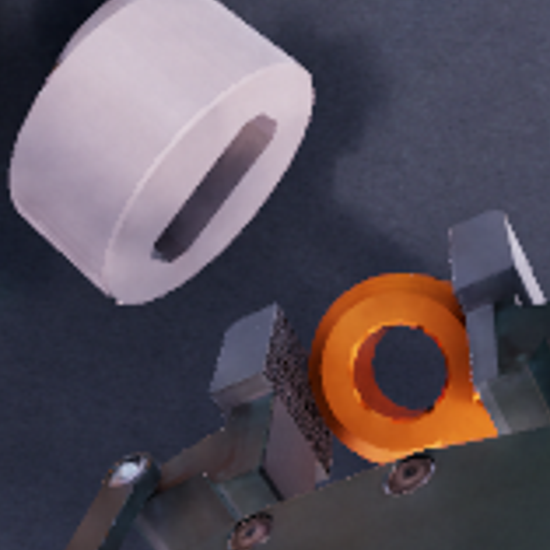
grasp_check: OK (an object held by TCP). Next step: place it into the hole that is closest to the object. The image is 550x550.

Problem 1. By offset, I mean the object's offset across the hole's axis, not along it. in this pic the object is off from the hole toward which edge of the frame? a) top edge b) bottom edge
b
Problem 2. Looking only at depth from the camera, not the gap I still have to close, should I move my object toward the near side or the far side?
Toward the far side.
